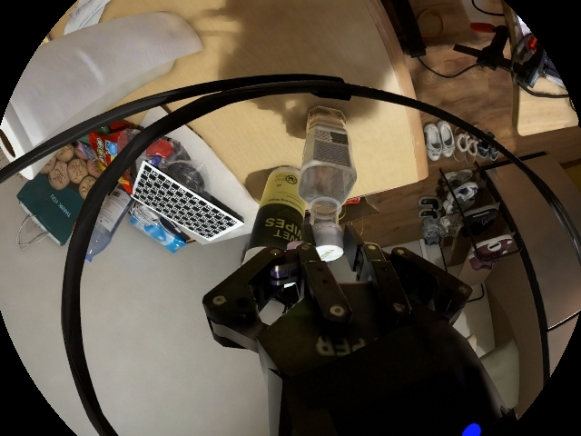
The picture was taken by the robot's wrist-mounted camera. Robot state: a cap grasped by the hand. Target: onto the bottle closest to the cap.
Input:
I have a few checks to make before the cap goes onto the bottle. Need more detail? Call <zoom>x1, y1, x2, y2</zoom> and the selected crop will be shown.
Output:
<zoom>270, 170, 370, 270</zoom>
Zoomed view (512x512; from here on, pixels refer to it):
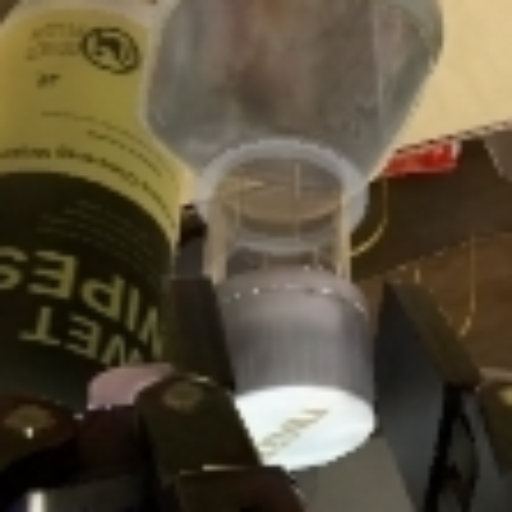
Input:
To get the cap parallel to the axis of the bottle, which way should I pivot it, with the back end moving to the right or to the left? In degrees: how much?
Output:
left, 8 degrees
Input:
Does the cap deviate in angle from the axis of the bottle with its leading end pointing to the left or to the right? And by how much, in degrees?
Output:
left, 8 degrees
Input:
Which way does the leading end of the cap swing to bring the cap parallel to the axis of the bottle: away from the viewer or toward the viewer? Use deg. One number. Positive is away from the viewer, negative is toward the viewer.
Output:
2
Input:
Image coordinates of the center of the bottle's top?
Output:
[277, 286]
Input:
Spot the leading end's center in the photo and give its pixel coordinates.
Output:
[275, 320]
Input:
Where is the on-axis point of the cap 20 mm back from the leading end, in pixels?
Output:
[286, 423]
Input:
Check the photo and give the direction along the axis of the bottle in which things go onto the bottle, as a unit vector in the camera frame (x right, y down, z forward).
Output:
[0.14, -0.77, 0.62]
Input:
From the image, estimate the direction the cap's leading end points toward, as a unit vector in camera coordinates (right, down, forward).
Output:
[0.00, -0.79, 0.61]
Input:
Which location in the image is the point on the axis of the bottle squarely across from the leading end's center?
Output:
[275, 321]
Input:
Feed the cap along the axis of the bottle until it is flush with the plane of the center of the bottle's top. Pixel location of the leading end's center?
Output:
[277, 285]
